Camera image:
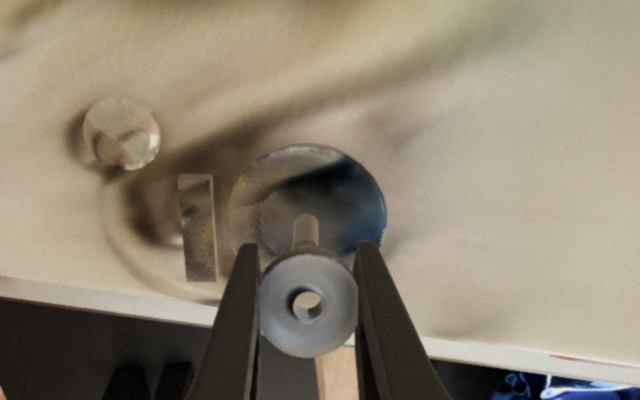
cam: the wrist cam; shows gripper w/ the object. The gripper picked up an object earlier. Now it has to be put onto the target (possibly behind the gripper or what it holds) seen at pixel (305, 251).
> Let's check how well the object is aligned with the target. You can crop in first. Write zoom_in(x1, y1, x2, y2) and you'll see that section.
zoom_in(230, 190, 380, 340)
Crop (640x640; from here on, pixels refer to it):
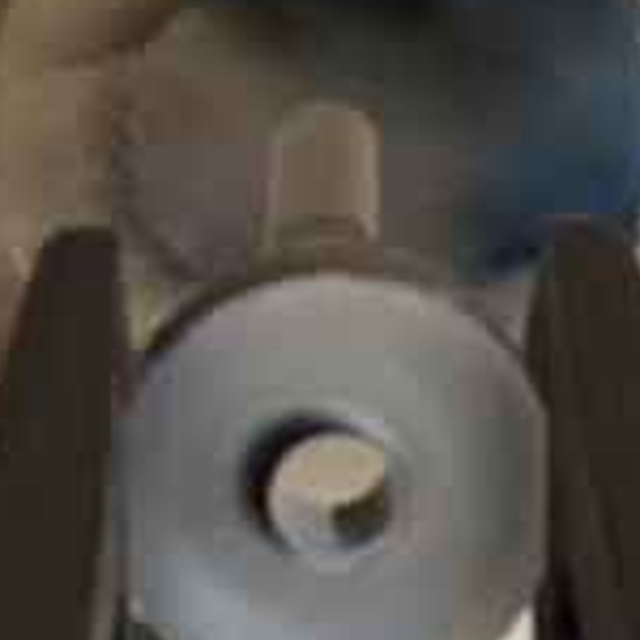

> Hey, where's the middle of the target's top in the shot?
(321, 260)

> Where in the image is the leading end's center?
(329, 446)

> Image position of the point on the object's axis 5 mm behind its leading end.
(333, 476)

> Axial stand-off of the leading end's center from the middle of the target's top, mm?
4 mm

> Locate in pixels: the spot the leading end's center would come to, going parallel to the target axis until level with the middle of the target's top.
(330, 397)

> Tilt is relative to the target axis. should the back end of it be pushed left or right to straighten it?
left

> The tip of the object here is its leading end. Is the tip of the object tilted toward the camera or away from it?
away

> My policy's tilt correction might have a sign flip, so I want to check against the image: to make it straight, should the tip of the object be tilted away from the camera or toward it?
The tip should be tilted toward the camera.

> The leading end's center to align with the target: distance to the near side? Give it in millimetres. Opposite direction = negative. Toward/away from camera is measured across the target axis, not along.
8

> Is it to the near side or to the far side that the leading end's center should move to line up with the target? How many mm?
8 mm to the near side
